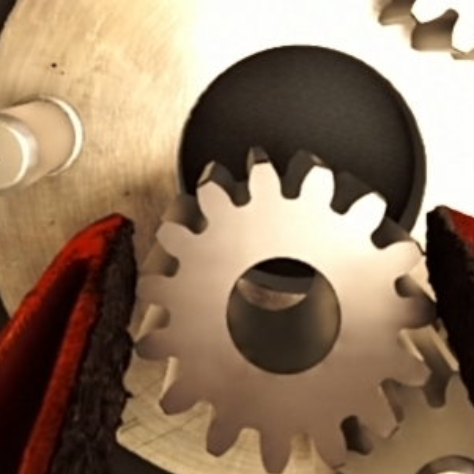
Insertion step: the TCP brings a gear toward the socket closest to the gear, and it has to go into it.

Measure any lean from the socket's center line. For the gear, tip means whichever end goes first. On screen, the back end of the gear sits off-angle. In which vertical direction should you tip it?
Down
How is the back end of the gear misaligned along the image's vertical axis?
Tilted up
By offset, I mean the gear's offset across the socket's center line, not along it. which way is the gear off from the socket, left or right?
left
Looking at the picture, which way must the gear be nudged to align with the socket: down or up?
Up
